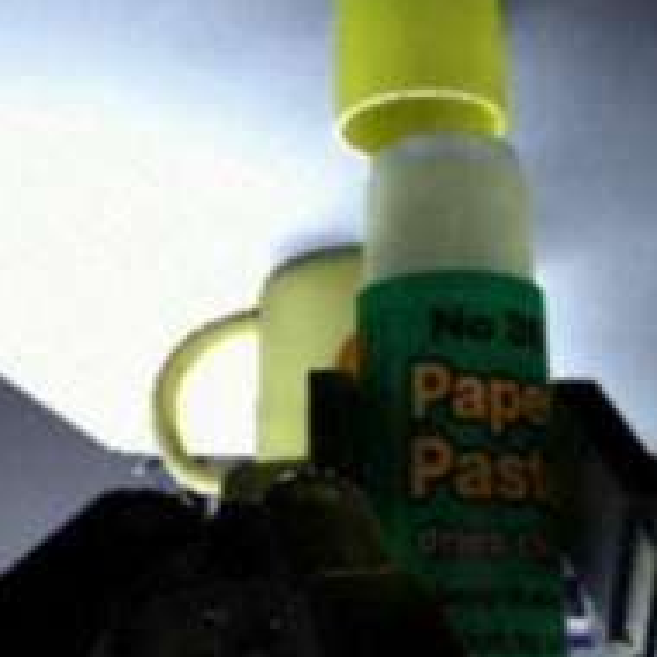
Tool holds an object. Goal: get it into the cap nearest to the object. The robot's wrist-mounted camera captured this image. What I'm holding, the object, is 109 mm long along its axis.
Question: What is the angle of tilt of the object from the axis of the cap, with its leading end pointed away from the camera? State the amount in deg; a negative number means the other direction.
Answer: 2
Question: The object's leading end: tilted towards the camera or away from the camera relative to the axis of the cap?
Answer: Away
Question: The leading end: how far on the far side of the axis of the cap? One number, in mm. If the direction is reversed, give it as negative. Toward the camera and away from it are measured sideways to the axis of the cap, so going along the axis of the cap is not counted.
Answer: -6.4
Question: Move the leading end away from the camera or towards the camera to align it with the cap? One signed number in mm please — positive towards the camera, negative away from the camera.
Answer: -6.4
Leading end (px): (443, 161)
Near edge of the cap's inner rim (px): (417, 95)
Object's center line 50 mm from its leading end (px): (454, 459)
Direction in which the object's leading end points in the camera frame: [0.03, -0.93, 0.36]
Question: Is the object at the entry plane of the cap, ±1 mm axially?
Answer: No
